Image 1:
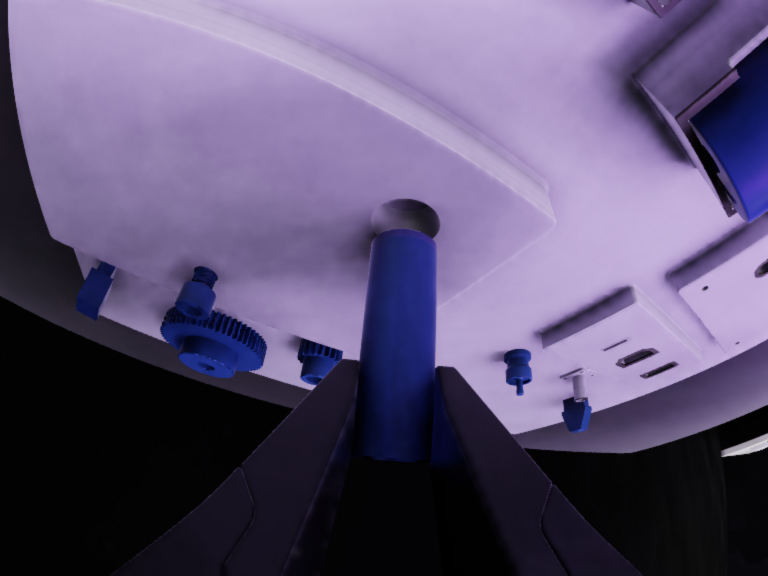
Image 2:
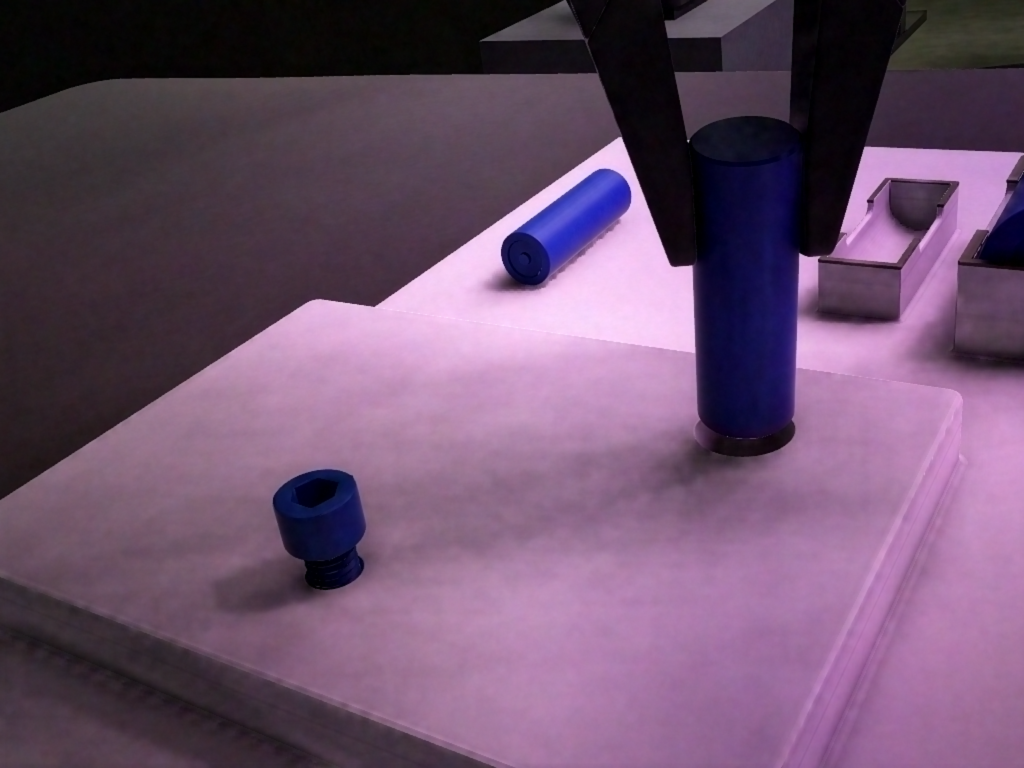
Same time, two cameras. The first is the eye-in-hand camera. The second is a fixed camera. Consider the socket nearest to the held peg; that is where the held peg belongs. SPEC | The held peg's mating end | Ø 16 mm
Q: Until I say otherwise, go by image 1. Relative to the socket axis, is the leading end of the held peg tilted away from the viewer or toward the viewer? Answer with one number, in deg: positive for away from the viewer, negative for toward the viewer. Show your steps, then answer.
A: Leading end at [404, 246]
30 mm back along its center line: [396, 367]
If it were straight, that would be at [395, 361]
The difference has a component of 7.7 px away from the viewer
At about 1.85 px/mm, that's 7.7 / 1.85 = 4.2 mm
Its tail end leans asin(4.2 / 30) = 8° that way, so its leading end points toward the viewer
So: -8
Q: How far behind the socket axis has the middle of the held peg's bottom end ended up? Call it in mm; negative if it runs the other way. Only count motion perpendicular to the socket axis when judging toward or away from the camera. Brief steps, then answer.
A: Image 1: leading end at [404, 246], socket at [405, 224]
Image 2: leading end at [745, 410], socket at [744, 429]
Let g be the gap along the axis, d the offset away from image 1's camera, and s the offset to the right in image 1
s ≈ 0.1 mm
In image 1 it looks 5.3 mm out along the axis: 0.71 g + 0.7 d = 5.3
In image 2 it looks 3.1 mm out along the axis: 0.85 g - 0.52 d + 0.07 s = 3.1
Solving: g = 5.1 mm, d = 2.4 mm
So: 2.4
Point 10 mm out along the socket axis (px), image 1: [403, 255]
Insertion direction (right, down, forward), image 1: [0.09, -0.82, 0.56]
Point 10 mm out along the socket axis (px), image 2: [741, 378]
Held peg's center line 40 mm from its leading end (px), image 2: [744, 197]
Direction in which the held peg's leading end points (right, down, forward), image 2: [0.13, 0.80, 0.59]
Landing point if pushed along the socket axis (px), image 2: [746, 436]
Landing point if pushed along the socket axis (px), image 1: [405, 231]
